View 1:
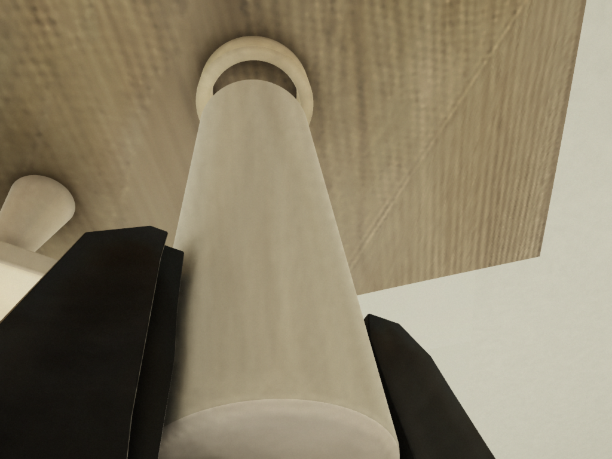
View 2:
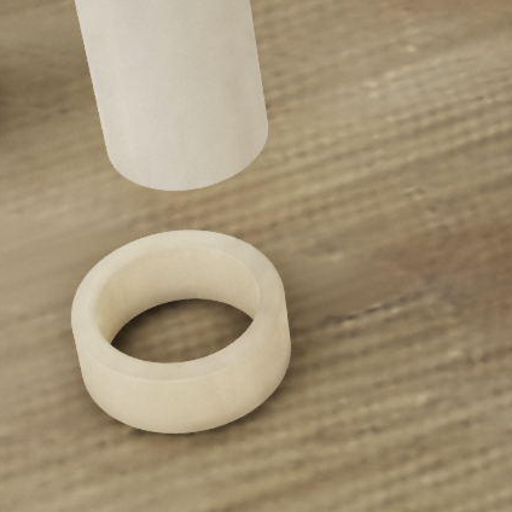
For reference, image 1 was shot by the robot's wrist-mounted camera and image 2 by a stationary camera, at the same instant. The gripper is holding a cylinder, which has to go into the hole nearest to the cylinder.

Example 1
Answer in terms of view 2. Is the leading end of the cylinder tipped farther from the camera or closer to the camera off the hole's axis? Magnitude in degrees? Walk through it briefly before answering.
If it were straight, the cylinder would be seen about 50° from end-on
It's seen about 51° from end-on
Its rear end leans 51 - 50 = 1° farther from the camera, so its leading end points closer to the camera
=> 1° closer

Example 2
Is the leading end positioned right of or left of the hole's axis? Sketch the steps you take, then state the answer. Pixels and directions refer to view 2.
Leading end at (187, 137), hole at (176, 300)
Gap along the axis ≈ 39.5 mm
Pushed straight in, it lands at (211, 292)
Its miss has a component of 36.1 px right
Scale that way ≈ 5.19 px/mm
Offset = 36.1 / 5.19 = 7.0 mm
=> Right

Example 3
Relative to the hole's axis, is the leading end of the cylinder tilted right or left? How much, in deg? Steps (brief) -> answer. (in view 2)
Leading end at (187, 137)
30 mm back along its center line: (163, 3)
If it were straight, that would be at (166, 4)
The difference has a component of 2.8 px left
At about 5.82 px/mm, that's 2.8 / 5.82 = 0.5 mm
Its rear end leans asin(0.5 / 30) = 1° that way, so its leading end points right
=> 1° right

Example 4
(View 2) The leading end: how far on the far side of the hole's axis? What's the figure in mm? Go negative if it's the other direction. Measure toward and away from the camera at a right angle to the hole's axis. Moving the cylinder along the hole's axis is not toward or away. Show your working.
View 2: leading end at (187, 137), hole at (176, 300)
View 1: leading end at (254, 133), hole at (255, 107)
Let g be the gap along the axis, d the offset away from view 2's camera, and s the offset to the right in view 2
s ≈ 7.0 mm
In view 2 it looks 28.7 mm out along the axis: 0.72 g + 0.69 d - 0.01 s = 28.7
In view 1 it looks -0.3 mm across the axis (right is positive): -1.0 d + 0.01 s = -0.3
Solving: g = 39.6 mm, d = 0.4 mm
=> +0.4

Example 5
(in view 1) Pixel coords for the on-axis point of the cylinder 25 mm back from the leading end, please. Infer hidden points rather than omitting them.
(254, 179)

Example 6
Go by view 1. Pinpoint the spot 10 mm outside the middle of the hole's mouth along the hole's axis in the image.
(255, 118)

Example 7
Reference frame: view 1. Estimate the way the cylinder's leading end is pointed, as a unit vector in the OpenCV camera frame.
[-0.09, -0.59, 0.81]

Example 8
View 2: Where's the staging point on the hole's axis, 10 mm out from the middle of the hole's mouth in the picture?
(169, 262)

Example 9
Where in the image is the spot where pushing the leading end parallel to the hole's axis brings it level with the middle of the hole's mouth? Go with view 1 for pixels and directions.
(254, 88)
